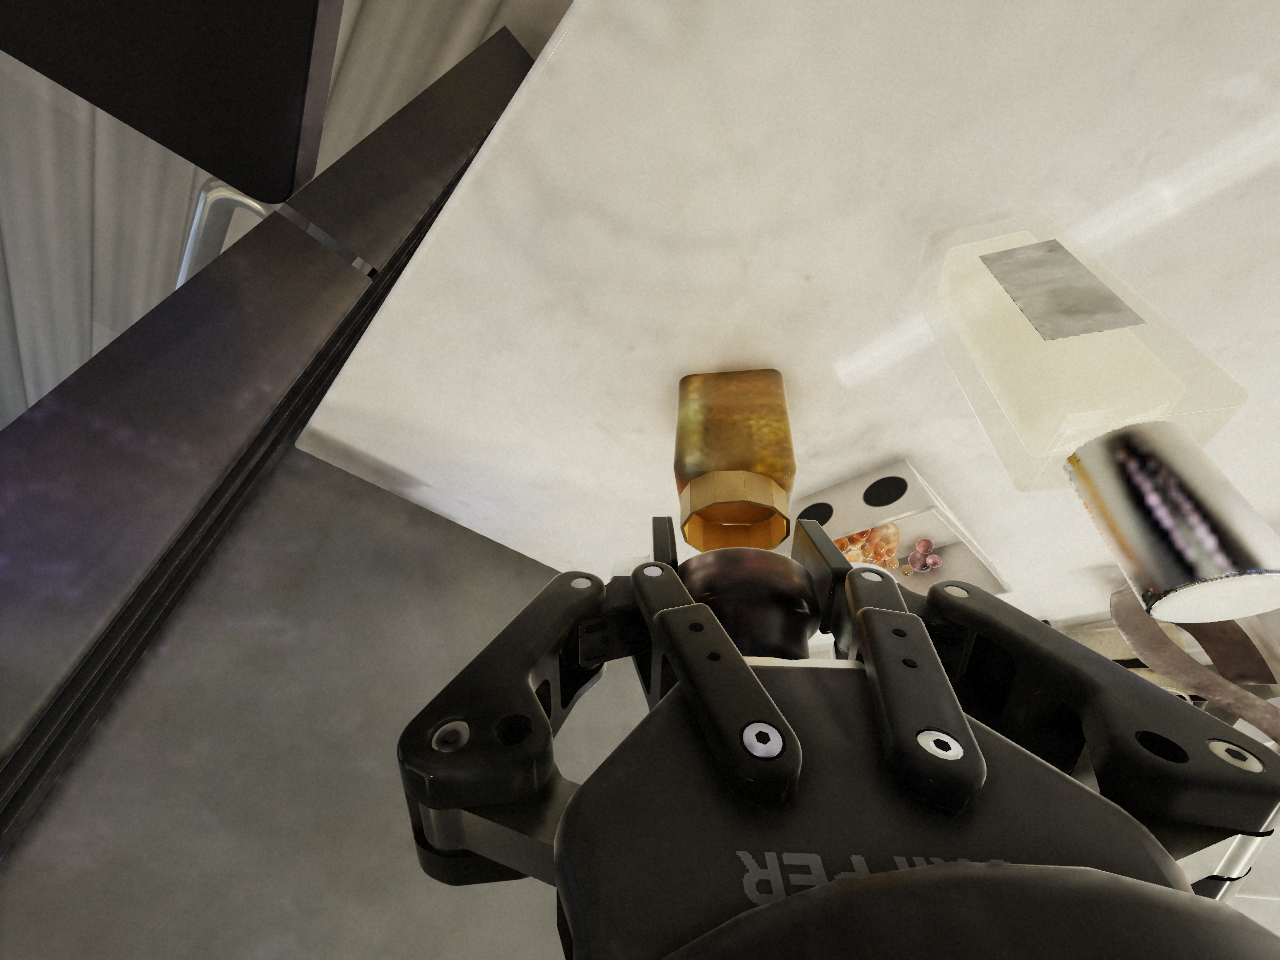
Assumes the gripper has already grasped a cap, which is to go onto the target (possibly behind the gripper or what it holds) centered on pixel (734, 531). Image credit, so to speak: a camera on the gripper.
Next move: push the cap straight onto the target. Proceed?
Not yet. Swing the cap's back end 8° away from the viewer, pivoting on its leading end. Shift the cap 3 mm away from the viewer. Then guide it straight on.
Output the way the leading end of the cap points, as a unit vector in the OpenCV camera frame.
[0.09, -0.70, 0.71]
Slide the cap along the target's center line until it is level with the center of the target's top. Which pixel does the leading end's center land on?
[734, 527]
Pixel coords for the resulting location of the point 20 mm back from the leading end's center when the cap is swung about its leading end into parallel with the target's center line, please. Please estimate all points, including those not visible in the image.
[742, 646]
